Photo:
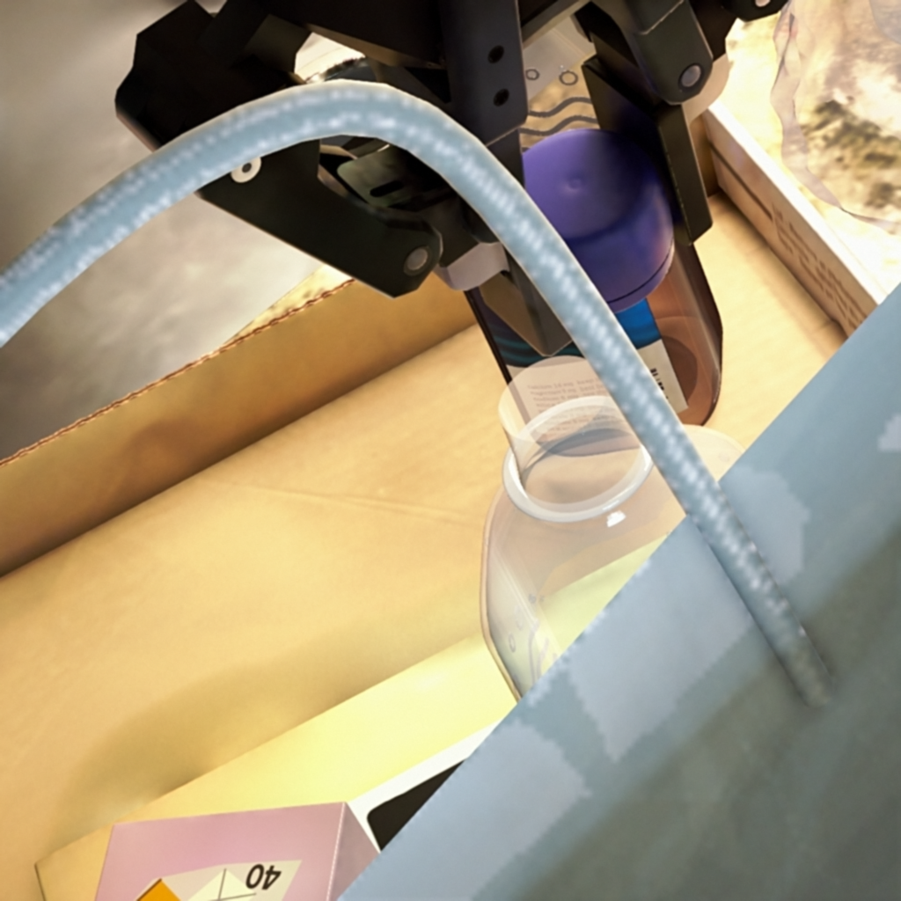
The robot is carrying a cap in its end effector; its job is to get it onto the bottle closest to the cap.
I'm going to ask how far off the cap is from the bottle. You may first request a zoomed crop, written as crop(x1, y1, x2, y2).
crop(330, 40, 860, 570)
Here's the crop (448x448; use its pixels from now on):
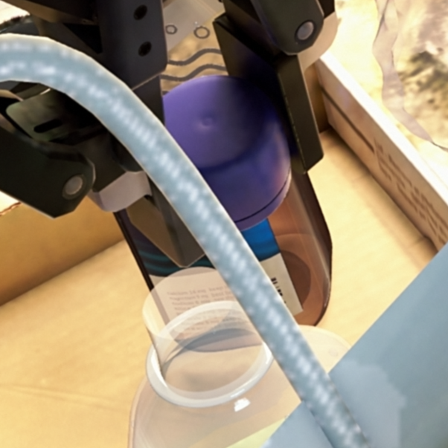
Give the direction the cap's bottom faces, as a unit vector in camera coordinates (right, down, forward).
[0.24, 0.55, 0.80]
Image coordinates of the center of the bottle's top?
[188, 302]
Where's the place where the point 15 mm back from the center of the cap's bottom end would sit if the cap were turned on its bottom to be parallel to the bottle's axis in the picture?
[207, 136]
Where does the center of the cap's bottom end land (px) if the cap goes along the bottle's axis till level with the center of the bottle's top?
[271, 295]
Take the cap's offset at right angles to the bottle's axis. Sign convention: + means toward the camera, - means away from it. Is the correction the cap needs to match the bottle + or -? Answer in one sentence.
The correction is -.
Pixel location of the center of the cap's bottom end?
[226, 184]
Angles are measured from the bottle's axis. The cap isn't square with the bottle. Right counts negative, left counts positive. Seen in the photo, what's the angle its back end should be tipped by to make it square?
3°
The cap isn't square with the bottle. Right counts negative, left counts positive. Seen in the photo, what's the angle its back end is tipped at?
-3°
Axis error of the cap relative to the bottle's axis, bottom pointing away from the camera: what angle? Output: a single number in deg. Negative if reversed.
9
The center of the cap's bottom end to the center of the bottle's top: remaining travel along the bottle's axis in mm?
37.4 mm
